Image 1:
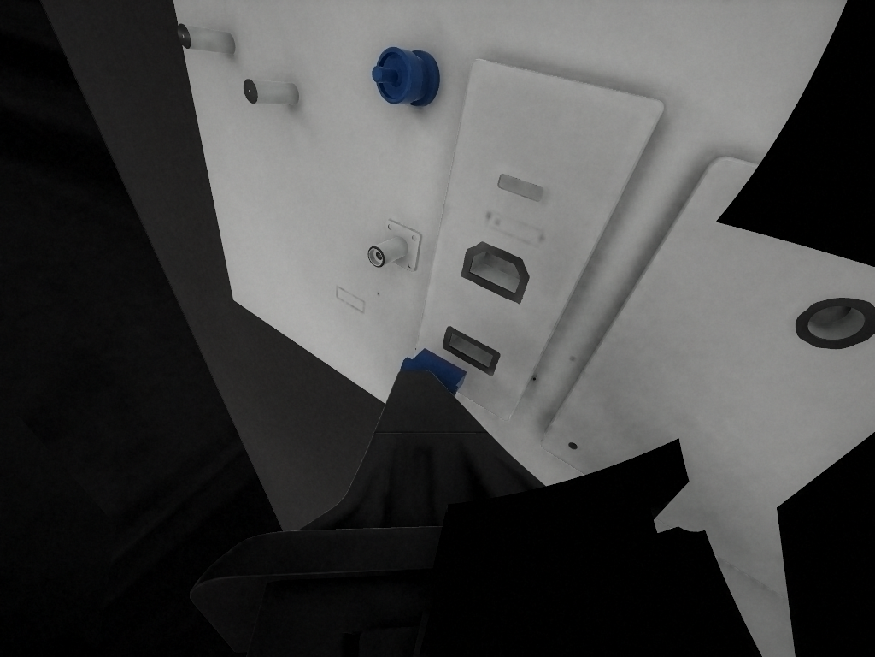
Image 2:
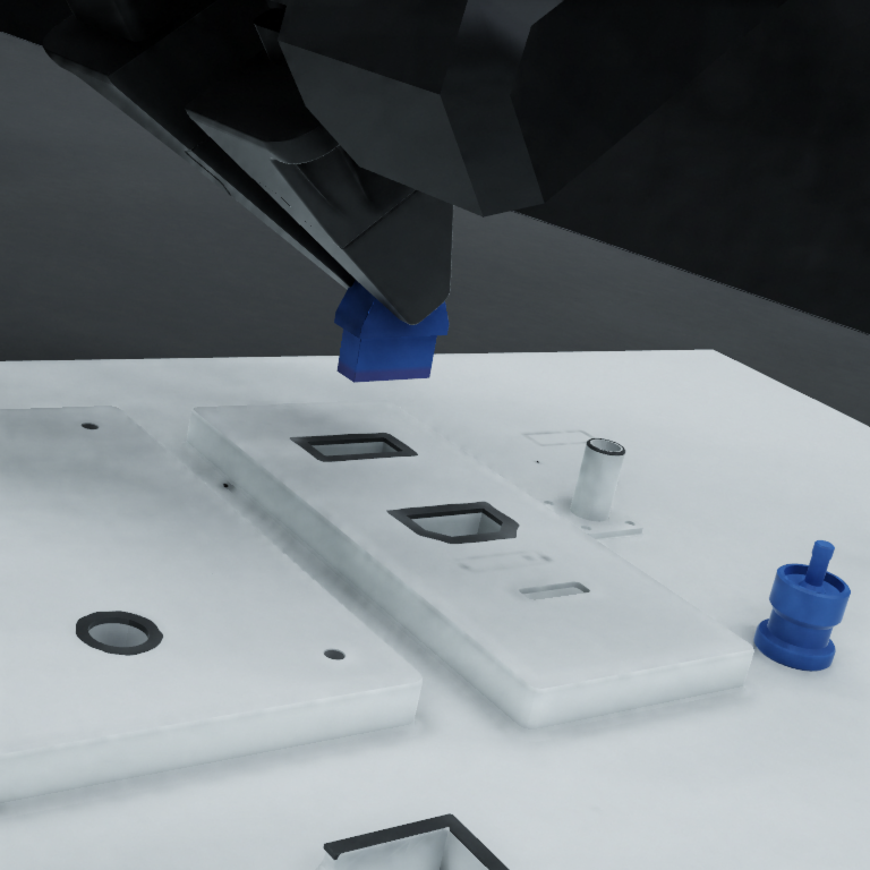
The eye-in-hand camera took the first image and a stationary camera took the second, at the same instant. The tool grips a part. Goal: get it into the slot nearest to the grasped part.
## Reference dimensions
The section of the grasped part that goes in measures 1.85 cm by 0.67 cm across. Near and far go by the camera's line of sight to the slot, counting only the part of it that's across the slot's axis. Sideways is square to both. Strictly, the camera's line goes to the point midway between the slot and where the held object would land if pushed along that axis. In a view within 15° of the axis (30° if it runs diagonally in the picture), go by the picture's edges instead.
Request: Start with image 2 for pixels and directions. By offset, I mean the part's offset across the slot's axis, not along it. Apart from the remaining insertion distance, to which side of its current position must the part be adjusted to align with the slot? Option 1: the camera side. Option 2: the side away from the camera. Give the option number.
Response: 1
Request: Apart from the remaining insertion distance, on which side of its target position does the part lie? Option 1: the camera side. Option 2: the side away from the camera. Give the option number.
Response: 2
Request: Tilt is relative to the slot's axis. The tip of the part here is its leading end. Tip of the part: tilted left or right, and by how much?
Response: Right by 2°
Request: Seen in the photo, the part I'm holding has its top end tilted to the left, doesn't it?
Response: Yes
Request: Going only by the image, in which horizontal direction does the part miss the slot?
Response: Rightward
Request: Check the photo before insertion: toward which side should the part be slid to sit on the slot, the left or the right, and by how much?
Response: The left, 3 mm
